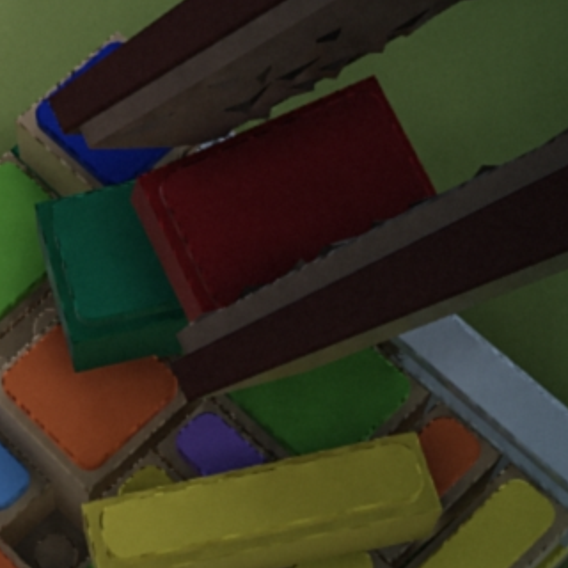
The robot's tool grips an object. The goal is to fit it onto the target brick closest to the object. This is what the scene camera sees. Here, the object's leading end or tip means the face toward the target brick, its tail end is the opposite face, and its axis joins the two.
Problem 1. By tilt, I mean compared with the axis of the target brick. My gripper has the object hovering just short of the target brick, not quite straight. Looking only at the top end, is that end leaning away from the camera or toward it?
Toward the camera.
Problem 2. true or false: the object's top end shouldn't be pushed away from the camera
false
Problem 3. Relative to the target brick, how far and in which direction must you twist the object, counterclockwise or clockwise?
Twist it 11° clockwise.
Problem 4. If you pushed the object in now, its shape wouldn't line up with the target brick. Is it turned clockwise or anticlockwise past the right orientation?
It's turned anticlockwise past it.
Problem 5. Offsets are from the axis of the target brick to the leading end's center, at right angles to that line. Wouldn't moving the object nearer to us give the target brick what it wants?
No
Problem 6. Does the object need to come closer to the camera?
No.
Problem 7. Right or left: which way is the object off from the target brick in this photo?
It's off to the right.
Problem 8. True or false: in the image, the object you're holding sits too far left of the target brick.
False
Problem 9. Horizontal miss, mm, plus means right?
6.6 mm
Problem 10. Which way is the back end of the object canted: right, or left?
It's canted right.
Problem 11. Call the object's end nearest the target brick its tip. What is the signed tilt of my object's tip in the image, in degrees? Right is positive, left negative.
-6°
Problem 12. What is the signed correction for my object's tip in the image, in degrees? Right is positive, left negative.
6°
